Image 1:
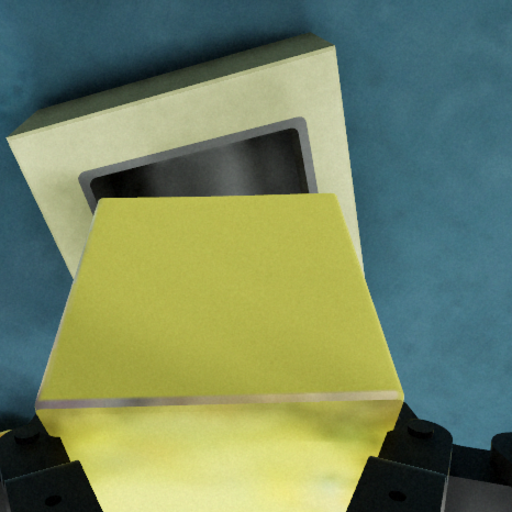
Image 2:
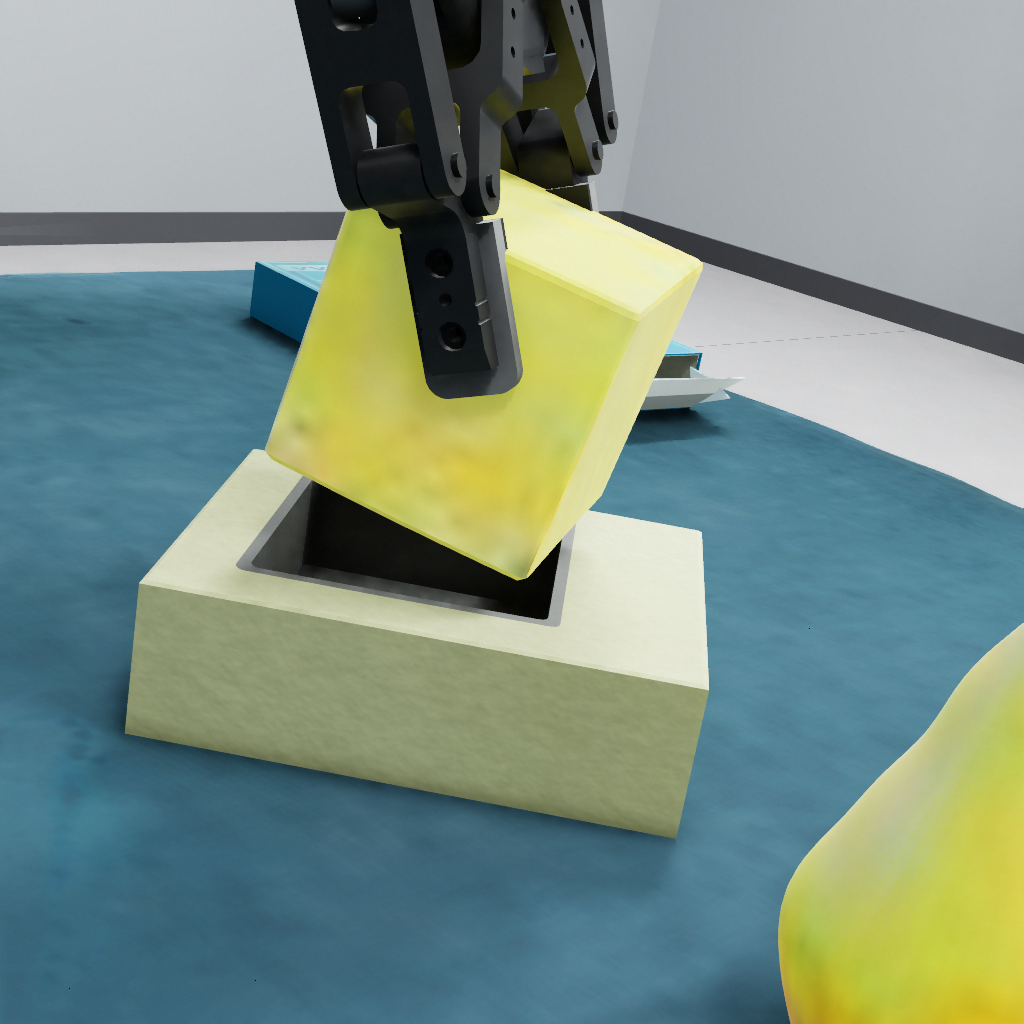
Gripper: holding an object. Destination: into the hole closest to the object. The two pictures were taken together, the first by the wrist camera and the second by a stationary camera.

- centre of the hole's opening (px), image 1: (216, 244)
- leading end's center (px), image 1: (218, 277)
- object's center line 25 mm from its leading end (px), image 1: (220, 333)
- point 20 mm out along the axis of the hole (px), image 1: (218, 272)
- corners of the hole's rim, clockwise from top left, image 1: (87, 180), (297, 124), (328, 300), (153, 339)
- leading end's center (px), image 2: (440, 480)
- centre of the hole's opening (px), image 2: (419, 542)
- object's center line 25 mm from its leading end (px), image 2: (473, 393)
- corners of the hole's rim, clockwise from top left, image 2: (311, 475), (566, 522), (547, 621), (249, 566)
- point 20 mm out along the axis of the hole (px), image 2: (430, 469)
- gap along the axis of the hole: 17.9 mm
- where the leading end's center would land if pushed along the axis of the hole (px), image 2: (430, 545)
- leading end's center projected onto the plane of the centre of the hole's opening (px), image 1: (216, 251)
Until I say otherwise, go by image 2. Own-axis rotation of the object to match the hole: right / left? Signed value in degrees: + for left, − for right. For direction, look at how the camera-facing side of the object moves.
-12.6
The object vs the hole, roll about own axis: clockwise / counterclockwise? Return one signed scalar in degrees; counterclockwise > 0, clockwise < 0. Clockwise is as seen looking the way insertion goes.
-12.6
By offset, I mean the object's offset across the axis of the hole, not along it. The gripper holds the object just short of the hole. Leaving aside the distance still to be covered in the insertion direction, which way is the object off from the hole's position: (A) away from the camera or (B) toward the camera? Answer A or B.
B
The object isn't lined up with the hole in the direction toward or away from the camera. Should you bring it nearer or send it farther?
Farther
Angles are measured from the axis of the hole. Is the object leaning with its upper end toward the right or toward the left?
Its upper end is leaning toward the right.
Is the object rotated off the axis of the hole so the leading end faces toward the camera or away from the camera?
away
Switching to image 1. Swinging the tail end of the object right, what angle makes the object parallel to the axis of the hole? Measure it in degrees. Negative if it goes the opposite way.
2.0
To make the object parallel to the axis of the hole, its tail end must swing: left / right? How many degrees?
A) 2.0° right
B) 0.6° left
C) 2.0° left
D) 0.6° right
A
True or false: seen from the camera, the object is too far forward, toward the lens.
False
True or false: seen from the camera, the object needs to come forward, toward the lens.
True
